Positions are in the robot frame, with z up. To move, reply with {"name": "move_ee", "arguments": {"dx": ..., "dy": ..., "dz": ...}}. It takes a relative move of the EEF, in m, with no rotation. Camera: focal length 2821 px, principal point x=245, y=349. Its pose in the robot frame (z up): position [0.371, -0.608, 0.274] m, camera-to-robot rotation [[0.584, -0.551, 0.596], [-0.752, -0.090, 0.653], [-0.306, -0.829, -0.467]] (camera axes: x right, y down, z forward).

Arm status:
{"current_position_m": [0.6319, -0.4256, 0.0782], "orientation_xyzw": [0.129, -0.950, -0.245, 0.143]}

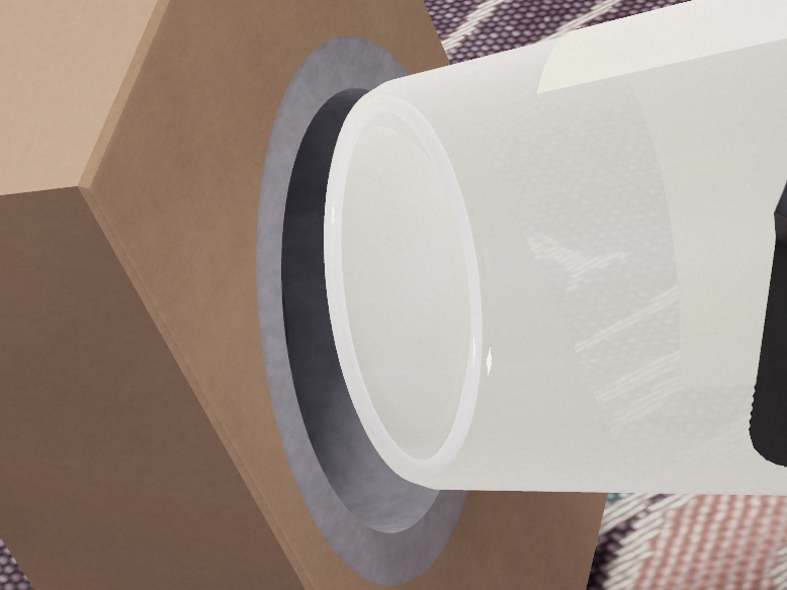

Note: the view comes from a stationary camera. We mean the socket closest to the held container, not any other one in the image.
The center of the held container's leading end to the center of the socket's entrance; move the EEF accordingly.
{"name": "move_ee", "arguments": {"dx": -0.0002, "dy": 0.0034, "dz": -0.0029}}
